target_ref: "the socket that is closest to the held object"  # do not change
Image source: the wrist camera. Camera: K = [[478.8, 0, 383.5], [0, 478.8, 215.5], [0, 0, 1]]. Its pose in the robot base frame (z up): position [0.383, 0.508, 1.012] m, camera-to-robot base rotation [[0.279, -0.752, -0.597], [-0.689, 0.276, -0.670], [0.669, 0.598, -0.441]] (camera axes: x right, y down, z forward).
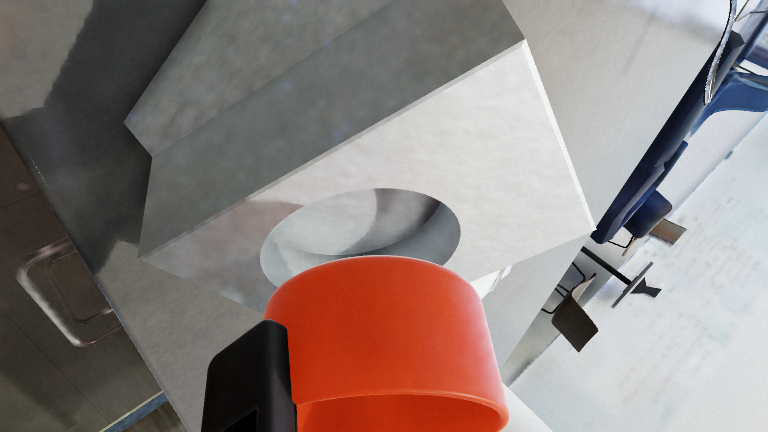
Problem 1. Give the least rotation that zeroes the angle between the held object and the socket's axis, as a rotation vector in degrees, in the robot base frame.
[7, 2, 0]
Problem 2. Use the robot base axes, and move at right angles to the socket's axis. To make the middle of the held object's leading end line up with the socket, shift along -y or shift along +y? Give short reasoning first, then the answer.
Move right ≈ -0.4 mm, along [0.38, -0.76, 0.53]
Move to the far side ≈ 5.3 mm, along [-0.91, -0.42, 0.04]
y: -0.4 × -0.76 + 5.3 × -0.42 = -1.9 mm
So: -y
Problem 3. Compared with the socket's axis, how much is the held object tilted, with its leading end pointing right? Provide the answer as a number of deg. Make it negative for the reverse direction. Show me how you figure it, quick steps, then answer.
Leading end at (373, 305)
30 mm back along its center line: (378, 417)
If it were straight, that would be at (394, 416)
The difference has a component of 16.2 px left
At about 4.13 px/mm, that's 16.2 / 4.13 = 3.9 mm
Its tail end leans asin(3.9 / 30) = 7° that way, so its leading end points right
So: 7
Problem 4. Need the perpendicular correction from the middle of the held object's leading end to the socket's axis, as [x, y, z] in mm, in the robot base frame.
[-5.0, -1.9, 0.0]
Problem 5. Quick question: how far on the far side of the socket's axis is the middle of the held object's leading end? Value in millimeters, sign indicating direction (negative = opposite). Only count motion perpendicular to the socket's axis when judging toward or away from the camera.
-5.3
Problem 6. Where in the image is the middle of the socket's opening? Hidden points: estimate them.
(363, 253)
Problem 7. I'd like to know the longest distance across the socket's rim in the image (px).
203
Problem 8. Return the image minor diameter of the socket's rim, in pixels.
109
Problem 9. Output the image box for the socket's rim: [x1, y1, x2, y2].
[260, 188, 460, 302]
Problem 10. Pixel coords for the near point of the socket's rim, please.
(351, 190)
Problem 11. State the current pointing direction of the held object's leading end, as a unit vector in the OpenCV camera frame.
[-0.05, -0.80, 0.60]
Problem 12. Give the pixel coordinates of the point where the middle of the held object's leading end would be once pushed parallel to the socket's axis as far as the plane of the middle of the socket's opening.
(362, 244)
